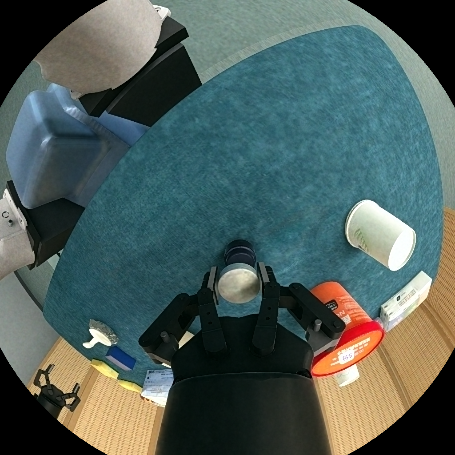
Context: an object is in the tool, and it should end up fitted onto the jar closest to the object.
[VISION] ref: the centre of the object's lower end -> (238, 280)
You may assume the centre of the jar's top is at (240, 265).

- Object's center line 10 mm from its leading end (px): (239, 286)
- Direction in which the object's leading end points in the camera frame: [0.04, -0.27, 0.96]
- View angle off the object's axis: 33°
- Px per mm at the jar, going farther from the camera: 0.7
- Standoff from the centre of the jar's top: 35.8 mm
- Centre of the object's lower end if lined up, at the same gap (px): (241, 284)
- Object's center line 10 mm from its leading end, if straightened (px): (239, 286)
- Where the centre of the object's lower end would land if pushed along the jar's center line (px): (238, 261)

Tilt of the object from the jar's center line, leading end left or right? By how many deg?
0°

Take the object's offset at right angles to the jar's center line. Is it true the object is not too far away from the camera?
Yes

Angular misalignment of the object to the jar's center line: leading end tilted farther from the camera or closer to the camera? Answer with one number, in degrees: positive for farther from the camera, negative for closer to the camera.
5
